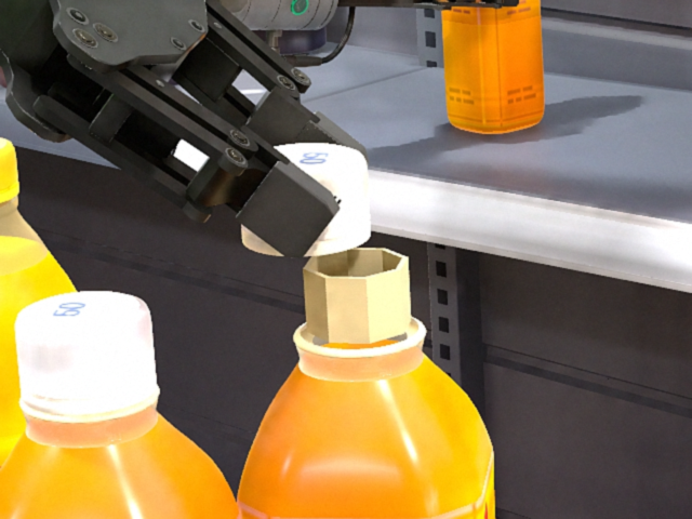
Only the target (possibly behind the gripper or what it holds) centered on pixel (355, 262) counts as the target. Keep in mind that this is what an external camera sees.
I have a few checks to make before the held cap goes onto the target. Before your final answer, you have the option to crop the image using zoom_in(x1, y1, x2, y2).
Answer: zoom_in(150, 40, 480, 370)
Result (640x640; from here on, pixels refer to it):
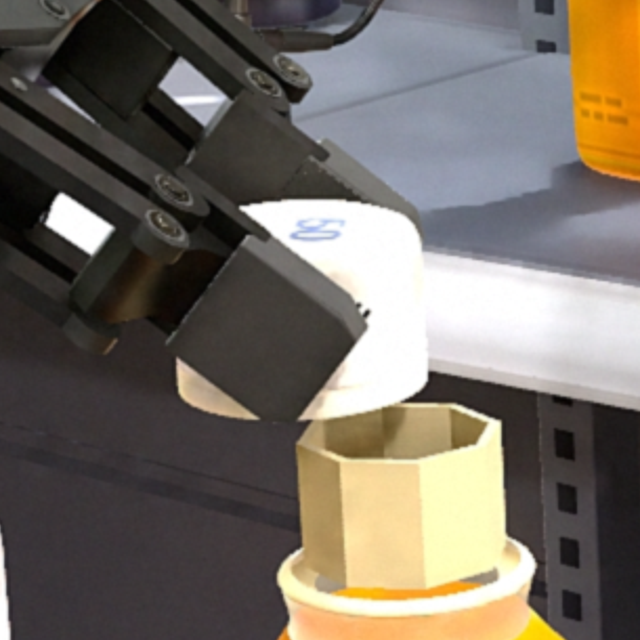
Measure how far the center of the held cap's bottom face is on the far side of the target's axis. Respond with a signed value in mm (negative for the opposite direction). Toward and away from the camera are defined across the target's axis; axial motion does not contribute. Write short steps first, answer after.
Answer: Bottom at (303, 383), target at (398, 432)
Gap along the axis ≈ 5.6 mm
Pushed straight on, it lands at (305, 424)
Its miss has a component of 13.7 px further from the camera
Scale that way ≈ 2.33 px/mm
Offset = 13.7 / 2.33 = 5.9 mm
So: 5.9
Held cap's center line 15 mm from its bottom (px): (297, 272)
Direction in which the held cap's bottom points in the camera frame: [0.05, 0.95, 0.31]
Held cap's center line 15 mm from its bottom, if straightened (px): (296, 271)
